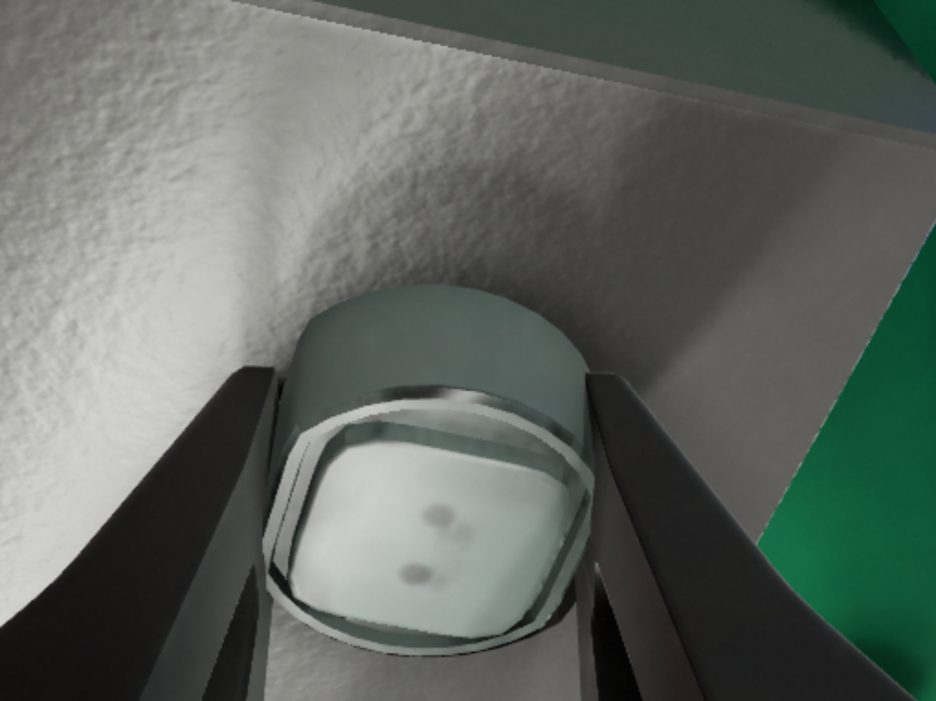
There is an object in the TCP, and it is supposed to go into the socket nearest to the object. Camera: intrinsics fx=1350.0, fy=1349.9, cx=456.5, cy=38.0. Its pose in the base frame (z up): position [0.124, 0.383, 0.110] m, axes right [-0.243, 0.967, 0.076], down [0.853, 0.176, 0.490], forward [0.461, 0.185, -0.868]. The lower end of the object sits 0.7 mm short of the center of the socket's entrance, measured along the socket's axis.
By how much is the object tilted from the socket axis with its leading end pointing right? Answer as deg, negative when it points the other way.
4
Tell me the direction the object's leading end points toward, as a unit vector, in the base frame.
[0.00, 0.07, -1.00]
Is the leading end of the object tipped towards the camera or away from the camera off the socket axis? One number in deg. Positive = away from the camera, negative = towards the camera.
1
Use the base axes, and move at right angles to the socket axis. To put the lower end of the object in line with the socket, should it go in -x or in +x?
+x
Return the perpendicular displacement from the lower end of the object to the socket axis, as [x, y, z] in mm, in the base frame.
[15.5, 5.2, 0.0]
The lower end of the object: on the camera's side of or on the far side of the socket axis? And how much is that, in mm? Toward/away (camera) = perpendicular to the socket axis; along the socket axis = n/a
camera's side, 16 mm
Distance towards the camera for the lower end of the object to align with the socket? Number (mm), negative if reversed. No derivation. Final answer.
-16
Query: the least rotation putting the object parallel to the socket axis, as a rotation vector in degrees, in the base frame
[-4, 0, 0]
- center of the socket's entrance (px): (443, 538)
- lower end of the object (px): (428, 410)
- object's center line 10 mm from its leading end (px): (427, 505)
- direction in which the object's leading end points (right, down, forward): [-0.01, -0.48, 0.88]
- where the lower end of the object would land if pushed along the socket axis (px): (427, 403)
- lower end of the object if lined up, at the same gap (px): (444, 544)
